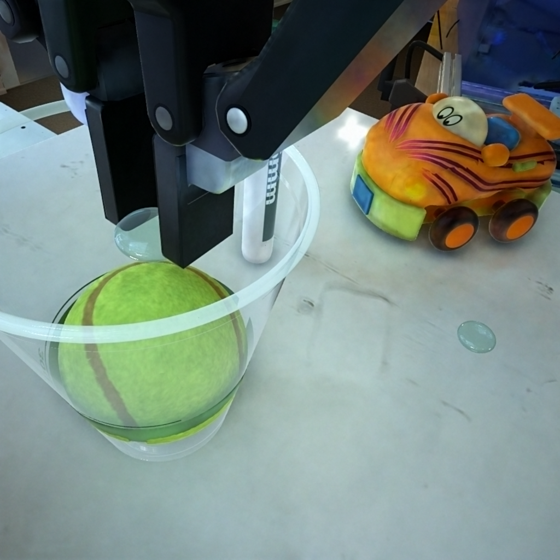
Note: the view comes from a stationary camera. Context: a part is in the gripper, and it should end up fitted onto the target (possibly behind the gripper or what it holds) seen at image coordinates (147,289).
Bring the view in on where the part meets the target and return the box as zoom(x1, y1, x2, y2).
zoom(100, 180, 230, 310)
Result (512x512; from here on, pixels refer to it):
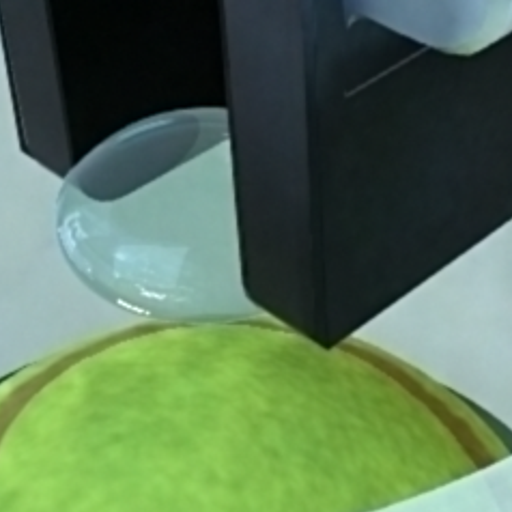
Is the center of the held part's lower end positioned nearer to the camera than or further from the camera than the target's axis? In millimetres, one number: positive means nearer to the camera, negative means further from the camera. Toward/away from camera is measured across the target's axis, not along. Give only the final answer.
-1.2
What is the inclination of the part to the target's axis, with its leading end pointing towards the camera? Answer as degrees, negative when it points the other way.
1
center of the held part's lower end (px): (210, 244)
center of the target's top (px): (187, 429)
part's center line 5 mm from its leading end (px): (204, 191)
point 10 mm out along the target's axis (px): (172, 339)
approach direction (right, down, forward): [-0.09, 0.69, 0.72]
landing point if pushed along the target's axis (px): (233, 411)
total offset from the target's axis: 3.9 mm
